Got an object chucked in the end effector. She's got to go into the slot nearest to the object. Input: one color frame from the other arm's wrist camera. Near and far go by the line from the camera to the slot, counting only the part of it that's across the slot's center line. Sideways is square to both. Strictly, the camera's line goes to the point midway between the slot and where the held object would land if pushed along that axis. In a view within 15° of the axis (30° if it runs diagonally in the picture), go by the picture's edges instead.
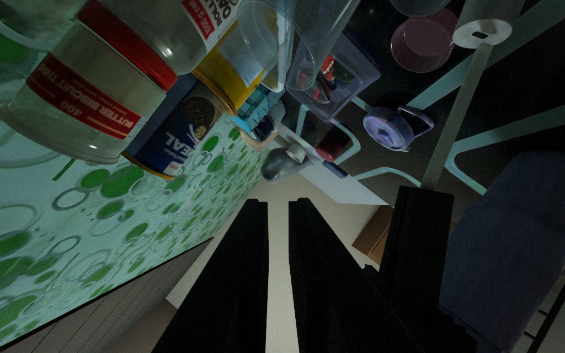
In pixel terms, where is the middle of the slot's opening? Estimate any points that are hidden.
(479, 35)
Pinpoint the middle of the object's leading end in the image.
(485, 45)
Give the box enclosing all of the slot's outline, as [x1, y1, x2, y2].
[471, 31, 488, 38]
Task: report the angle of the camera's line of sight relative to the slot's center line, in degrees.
57
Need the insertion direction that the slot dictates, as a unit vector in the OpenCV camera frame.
[0.31, -0.95, -0.11]
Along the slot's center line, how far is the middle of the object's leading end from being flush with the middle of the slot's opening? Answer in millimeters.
7.4 mm
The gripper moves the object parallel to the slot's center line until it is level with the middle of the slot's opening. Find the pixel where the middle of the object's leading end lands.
(490, 33)
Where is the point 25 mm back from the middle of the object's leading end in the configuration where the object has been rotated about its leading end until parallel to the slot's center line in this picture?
(469, 84)
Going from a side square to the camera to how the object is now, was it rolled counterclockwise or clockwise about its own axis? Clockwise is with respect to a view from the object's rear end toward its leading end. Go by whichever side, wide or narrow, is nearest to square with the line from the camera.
Clockwise
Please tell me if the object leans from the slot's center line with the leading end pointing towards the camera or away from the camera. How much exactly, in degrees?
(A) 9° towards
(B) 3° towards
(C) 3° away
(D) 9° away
D
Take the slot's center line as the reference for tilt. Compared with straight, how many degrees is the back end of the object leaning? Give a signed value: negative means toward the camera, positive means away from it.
-9°
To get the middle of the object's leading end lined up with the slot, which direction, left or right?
Left
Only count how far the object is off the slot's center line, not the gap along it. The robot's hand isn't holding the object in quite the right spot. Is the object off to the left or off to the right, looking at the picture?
It's off to the right.
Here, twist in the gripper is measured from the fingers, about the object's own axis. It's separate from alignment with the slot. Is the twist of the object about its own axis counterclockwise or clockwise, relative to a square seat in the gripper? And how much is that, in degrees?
Unclear from this view: somewhere between 8° clockwise and 20° counterclockwise. I'd look again from closer, or from another side.
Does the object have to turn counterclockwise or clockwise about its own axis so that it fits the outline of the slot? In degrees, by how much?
Can't tell exactly from this view: probably between 26° clockwise and 2° counterclockwise. A closer look or another angle would help.
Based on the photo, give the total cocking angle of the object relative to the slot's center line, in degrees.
9
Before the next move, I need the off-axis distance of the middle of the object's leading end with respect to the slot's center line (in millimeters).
5.1
